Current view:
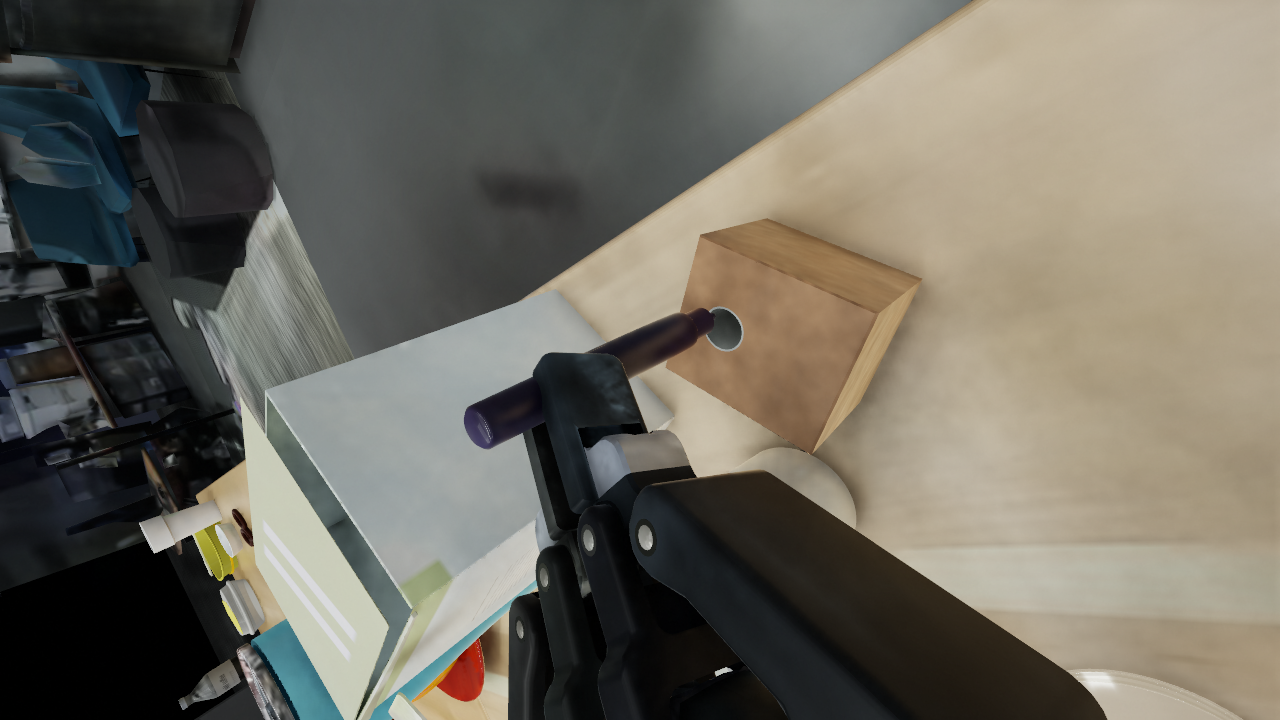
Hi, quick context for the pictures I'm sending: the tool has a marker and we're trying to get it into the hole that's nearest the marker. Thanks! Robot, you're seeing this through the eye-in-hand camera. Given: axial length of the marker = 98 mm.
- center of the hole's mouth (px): [722, 329]
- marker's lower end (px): [713, 315]
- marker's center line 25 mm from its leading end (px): [672, 335]
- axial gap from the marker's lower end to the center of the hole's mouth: 1.3 mm
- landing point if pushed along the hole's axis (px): [715, 314]
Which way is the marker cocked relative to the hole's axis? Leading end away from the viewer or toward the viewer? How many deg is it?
0 degrees
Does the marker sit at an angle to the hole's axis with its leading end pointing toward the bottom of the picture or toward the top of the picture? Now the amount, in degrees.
up, 1 degree
